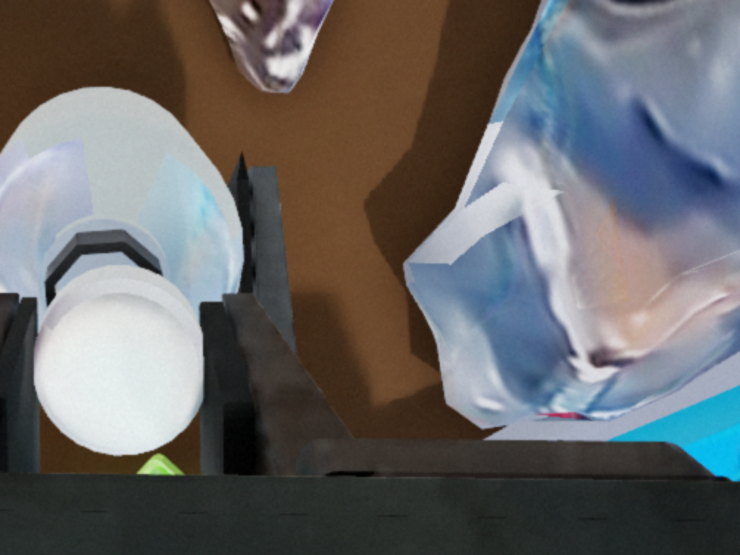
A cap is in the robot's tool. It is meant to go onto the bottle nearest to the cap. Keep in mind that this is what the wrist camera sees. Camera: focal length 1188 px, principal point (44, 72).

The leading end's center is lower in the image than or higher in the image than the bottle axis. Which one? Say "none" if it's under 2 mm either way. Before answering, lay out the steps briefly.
Leading end at (120, 347), bottle at (105, 301)
Gap along the axis ≈ 2.6 mm
Pushed straight on, it lands at (120, 341)
Its miss has a component of 40.6 px toward the bottom of the picture
Scale that way ≈ 7.31 px/mm
Offset = 40.6 / 7.31 = 5.6 mm
So: Lower
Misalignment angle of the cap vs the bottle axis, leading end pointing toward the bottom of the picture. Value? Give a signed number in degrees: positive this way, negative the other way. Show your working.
Leading end at (120, 347)
10 mm back along its center line: (120, 365)
If it were straight, that would be at (121, 369)
The difference has a component of 4.2 px toward the top of the picture
At about 7.9 px/mm, that's 4.2 / 7.9 = 0.5 mm
Its back end leans asin(0.5 / 10) = 3° that way, so its leading end points toward the bottom of the picture
So: +3
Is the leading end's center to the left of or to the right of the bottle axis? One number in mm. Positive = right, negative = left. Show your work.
Leading end at (120, 347), bottle at (105, 301)
Gap along the axis ≈ 2.6 mm
Pushed straight on, it lands at (120, 341)
Its miss has a component of 15.0 px right
Scale that way ≈ 7.39 px/mm
Offset = 15.0 / 7.39 = 2.0 mm
So: +2.0
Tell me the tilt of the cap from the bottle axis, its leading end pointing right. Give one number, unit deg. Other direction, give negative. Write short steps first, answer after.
Leading end at (120, 347)
10 mm back along its center line: (120, 365)
If it were straight, that would be at (121, 369)
The difference has a component of 1.7 px left
At about 8.02 px/mm, that's 1.7 / 8.02 = 0.2 mm
Its back end leans asin(0.2 / 10) = 1° that way, so its leading end points right
So: +1
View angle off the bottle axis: 14 deg
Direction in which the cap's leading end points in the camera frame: [0.07, 0.01, 1.00]
